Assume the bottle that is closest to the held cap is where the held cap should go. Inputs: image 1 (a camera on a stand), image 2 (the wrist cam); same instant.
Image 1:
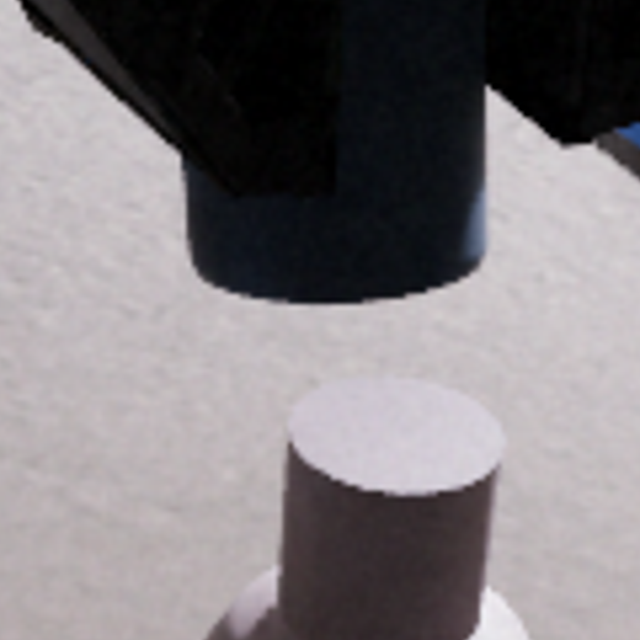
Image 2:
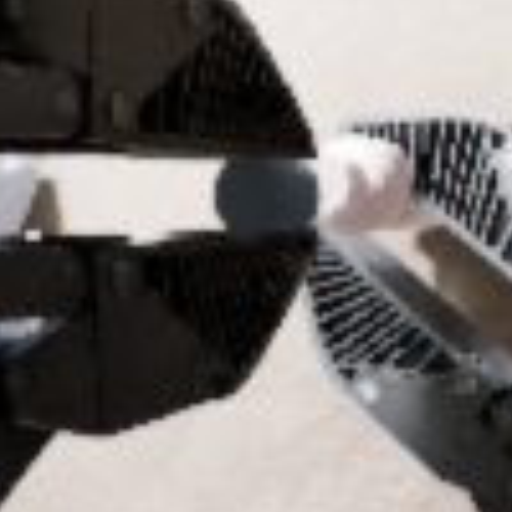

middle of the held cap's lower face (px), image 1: (339, 268)
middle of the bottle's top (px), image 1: (396, 432)
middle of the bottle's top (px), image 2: (322, 183)
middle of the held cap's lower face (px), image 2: (291, 195)
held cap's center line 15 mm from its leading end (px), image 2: (241, 195)
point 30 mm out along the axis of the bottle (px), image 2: (258, 181)
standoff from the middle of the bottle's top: 8.3 mm
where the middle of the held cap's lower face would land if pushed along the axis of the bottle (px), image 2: (308, 195)
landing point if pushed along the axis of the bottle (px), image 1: (330, 409)

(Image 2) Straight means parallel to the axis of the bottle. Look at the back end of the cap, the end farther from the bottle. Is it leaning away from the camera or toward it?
Away

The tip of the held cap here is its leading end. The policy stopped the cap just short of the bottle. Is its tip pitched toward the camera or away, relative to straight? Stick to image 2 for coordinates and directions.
Its tip is pitched toward the camera.

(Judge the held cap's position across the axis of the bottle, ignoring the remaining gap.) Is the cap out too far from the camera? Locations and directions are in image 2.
Yes

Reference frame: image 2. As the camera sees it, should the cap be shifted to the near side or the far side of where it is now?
the near side

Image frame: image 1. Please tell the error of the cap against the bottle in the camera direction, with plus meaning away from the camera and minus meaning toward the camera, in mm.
+1.6 mm
